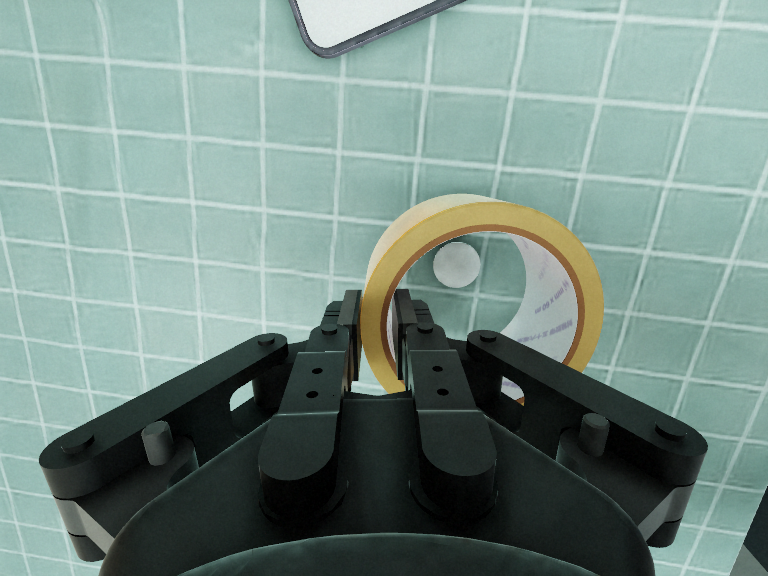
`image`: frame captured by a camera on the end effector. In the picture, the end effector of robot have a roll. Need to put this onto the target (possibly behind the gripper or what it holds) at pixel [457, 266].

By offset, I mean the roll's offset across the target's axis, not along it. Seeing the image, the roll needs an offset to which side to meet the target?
The right
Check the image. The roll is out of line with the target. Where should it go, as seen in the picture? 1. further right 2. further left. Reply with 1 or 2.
1
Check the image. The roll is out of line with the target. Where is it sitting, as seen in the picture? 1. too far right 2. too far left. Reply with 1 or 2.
2
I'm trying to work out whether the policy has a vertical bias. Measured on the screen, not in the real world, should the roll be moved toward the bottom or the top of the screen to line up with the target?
Top
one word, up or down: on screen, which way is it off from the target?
down
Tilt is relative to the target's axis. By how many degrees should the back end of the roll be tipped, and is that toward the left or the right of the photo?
6°, toward the left.
